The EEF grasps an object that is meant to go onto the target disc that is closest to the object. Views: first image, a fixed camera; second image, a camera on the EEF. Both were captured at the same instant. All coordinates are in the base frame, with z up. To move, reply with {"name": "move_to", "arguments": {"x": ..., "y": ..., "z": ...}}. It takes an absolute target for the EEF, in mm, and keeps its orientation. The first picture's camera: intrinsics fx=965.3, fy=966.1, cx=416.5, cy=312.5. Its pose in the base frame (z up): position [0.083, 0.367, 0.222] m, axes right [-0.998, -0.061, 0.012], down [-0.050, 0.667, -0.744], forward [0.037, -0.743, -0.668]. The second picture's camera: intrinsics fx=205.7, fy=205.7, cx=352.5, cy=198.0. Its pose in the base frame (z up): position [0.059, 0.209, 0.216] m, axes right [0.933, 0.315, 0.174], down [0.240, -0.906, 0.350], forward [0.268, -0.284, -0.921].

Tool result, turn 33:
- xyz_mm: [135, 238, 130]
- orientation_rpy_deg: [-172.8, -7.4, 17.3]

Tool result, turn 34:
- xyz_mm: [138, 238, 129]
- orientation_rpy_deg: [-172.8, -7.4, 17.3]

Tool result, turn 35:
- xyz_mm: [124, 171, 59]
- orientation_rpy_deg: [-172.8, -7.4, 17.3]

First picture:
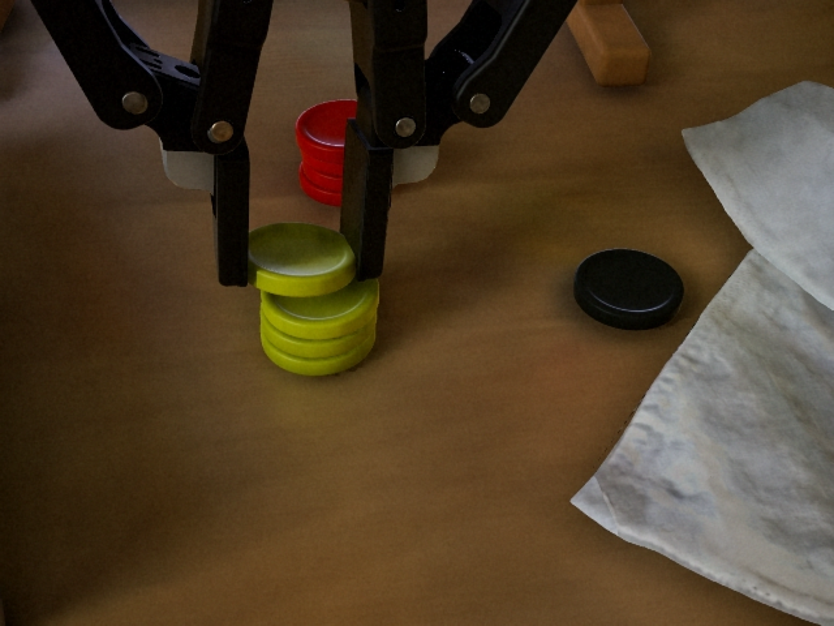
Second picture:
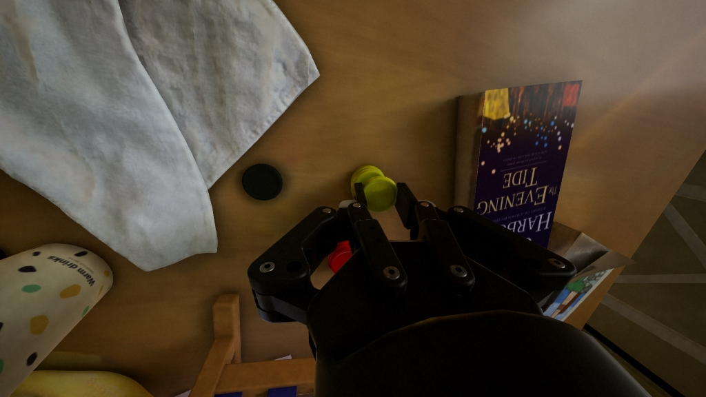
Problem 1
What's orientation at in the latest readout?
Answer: [-172.8, -7.4, 17.3]
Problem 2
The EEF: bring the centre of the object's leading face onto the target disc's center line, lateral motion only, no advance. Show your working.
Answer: Now at [124, 171, 59]
Move by [-6, 0, 0]
x: 124 - 6 = 118
y: 171 + 0 = 171
z: 59 + 0 = 59
=> {"name": "move_to", "arguments": {"x": 118, "y": 171, "z": 59}}
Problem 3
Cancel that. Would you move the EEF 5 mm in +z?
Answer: {"name": "move_to", "arguments": {"x": 124, "y": 171, "z": 64}}
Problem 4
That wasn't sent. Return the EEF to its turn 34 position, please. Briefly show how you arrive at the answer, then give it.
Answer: Now at [124, 171, 59]
Move by [14, 67, 70]
x: 124 + 14 = 138
y: 171 + 67 = 238
z: 59 + 70 = 129
=> {"name": "move_to", "arguments": {"x": 138, "y": 238, "z": 129}}
